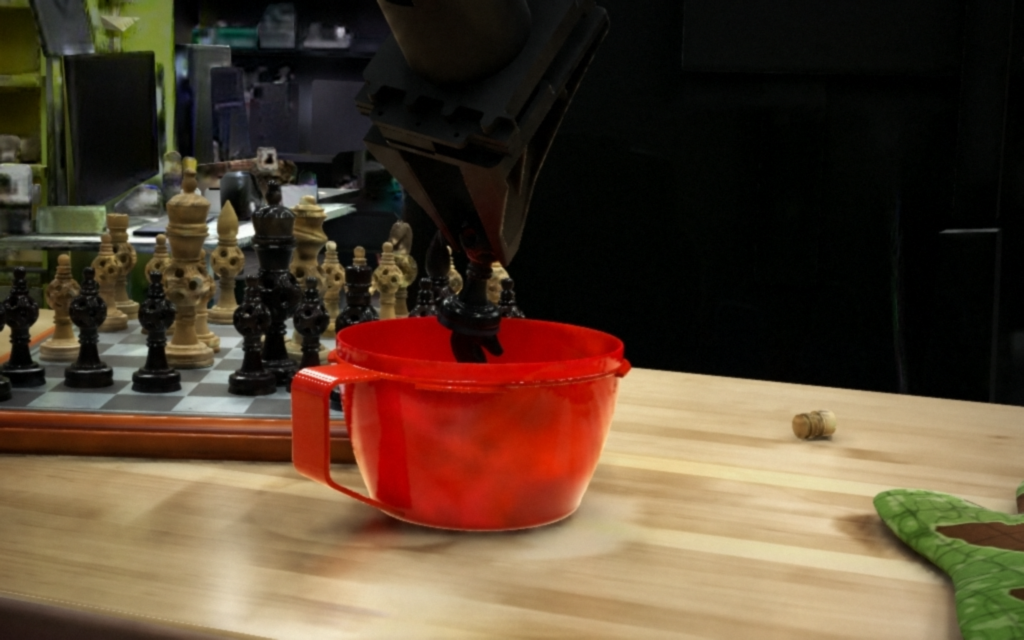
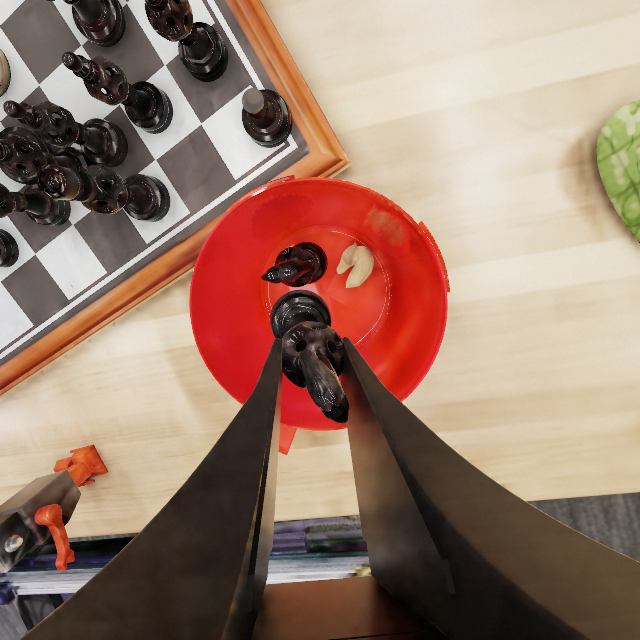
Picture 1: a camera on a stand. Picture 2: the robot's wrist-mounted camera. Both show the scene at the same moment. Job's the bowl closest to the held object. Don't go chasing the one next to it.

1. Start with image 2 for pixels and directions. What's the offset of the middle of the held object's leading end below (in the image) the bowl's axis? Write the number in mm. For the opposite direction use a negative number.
1.1
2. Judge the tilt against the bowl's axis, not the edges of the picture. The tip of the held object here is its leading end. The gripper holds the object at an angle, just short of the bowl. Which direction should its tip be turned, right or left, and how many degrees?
Right, 13.6 degrees
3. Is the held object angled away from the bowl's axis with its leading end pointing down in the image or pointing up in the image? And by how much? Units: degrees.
up, 4.3°
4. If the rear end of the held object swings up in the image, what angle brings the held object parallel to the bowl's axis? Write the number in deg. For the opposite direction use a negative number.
4.3
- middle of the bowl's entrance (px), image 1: (480, 338)
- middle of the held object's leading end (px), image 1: (468, 324)
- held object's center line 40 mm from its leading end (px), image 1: (484, 246)
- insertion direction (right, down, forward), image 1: [-0.03, 0.99, 0.16]
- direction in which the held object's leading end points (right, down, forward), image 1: [-0.20, 0.92, 0.33]
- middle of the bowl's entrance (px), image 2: (314, 314)
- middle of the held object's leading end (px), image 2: (300, 319)
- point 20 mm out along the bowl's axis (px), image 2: (309, 323)
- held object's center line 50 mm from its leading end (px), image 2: (312, 358)
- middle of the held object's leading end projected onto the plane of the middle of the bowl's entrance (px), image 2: (302, 316)
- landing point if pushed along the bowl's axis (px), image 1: (468, 337)
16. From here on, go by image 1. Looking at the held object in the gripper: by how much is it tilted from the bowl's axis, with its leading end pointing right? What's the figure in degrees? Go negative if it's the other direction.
-9.2
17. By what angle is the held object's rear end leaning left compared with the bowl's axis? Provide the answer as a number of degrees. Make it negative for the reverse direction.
-9.2
